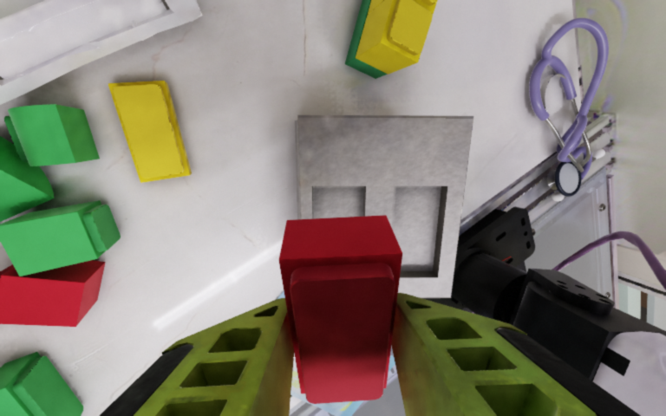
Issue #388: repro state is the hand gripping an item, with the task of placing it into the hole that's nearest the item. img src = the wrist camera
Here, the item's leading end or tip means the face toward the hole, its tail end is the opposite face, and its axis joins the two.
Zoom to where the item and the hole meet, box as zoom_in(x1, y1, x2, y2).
zoom_in(200, 90, 510, 400)
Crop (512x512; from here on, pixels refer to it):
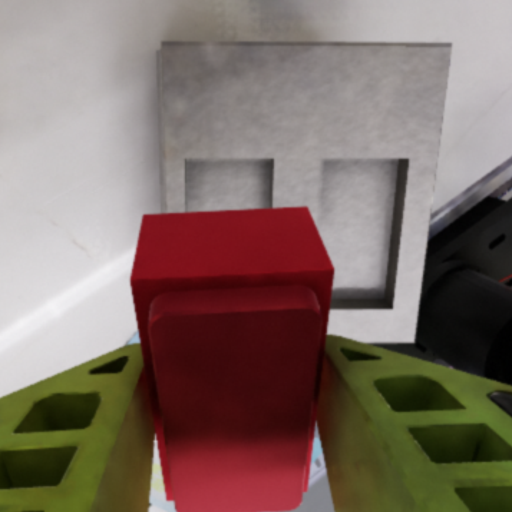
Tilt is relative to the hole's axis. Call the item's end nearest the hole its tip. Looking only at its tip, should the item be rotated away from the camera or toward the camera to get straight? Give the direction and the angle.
Away from the camera, 15°
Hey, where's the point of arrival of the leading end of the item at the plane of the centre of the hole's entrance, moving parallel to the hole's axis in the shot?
(221, 216)
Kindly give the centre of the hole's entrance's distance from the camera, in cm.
18.9 cm
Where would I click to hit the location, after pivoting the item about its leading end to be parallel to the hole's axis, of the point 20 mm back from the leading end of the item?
(233, 389)
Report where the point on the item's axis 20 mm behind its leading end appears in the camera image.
(235, 410)
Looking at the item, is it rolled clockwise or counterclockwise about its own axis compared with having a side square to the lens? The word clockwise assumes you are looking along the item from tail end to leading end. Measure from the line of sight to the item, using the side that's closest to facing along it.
Clockwise
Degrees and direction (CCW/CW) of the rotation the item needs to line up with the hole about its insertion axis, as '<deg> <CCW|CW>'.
2 CW
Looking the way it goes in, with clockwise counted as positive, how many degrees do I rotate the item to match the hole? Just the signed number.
+2
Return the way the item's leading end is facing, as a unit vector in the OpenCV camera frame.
[-0.05, -0.49, 0.87]
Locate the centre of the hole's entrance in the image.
(228, 237)
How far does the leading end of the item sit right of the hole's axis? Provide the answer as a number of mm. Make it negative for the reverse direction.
-2.4
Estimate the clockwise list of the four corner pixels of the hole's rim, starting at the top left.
(184, 158), (274, 158), (268, 310), (187, 310)
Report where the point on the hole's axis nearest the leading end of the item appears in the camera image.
(242, 366)
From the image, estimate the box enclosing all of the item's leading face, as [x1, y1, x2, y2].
[142, 205, 308, 421]
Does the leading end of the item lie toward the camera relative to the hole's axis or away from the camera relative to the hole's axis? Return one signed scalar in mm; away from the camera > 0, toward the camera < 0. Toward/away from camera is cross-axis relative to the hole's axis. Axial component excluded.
-9.8
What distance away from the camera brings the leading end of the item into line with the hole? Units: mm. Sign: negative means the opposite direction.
9.8
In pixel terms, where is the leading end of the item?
(228, 330)
